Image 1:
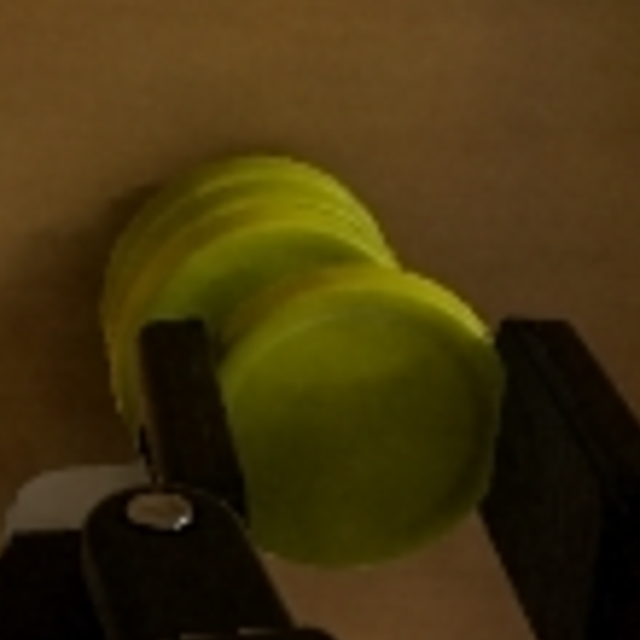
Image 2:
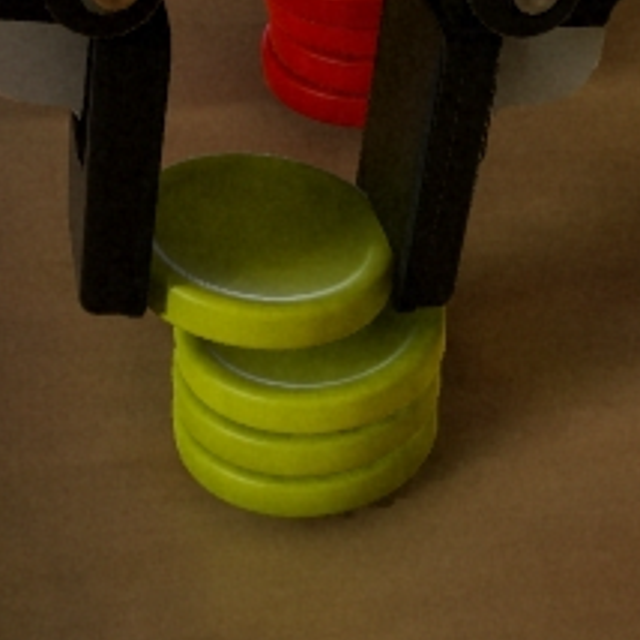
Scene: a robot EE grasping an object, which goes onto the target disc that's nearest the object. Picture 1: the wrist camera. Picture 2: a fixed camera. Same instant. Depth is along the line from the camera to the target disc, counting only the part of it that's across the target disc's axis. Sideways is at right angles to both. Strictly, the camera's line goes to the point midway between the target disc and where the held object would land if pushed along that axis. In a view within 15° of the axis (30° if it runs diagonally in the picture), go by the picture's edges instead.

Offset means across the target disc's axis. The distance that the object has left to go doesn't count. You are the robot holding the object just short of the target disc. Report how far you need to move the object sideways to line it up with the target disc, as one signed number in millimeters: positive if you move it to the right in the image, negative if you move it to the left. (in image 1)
-3.4 mm

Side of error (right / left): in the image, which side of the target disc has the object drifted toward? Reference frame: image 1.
Right

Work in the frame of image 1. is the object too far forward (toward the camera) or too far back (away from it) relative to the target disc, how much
too far back, 4.8 mm

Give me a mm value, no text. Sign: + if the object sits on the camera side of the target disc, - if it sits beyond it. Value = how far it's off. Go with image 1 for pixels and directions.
-4.8

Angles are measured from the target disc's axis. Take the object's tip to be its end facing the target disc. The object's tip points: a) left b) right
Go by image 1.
b

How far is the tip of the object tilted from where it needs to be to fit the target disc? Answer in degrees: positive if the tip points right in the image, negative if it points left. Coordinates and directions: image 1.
+9°

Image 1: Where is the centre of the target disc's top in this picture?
(273, 370)

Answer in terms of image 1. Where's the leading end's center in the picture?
(343, 408)

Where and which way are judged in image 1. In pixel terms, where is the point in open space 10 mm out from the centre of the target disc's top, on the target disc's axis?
(303, 413)

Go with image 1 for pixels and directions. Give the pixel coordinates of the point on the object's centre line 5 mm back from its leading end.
(350, 432)

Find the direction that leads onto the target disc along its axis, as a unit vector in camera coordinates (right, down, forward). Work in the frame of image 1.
[-0.22, -0.46, 0.86]

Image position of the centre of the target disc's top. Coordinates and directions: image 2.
(309, 309)

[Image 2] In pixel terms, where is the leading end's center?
(256, 267)

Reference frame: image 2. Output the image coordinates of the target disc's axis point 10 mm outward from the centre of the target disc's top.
(304, 242)

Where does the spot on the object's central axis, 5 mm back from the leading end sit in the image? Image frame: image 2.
(260, 232)

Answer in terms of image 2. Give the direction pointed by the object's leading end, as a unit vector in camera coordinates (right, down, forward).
[-0.18, 0.77, 0.61]

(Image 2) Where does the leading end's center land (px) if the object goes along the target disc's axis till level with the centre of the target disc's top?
(259, 306)

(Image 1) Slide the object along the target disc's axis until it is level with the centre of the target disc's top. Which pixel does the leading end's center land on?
(324, 383)

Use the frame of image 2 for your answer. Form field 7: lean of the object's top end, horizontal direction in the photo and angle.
Right, 10°

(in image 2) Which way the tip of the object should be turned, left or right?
It should be turned to the right.
